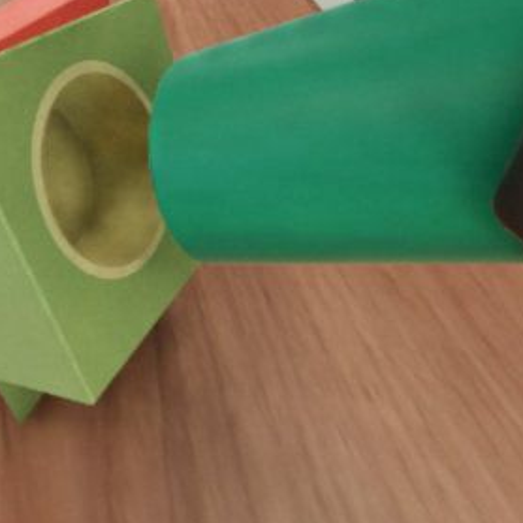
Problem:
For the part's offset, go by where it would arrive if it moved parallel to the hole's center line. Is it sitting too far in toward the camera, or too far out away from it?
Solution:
Too far out away from it

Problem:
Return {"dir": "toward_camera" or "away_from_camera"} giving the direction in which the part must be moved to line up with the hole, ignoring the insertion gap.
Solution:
{"dir": "toward_camera"}

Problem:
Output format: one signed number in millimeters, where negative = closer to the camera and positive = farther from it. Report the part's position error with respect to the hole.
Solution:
3
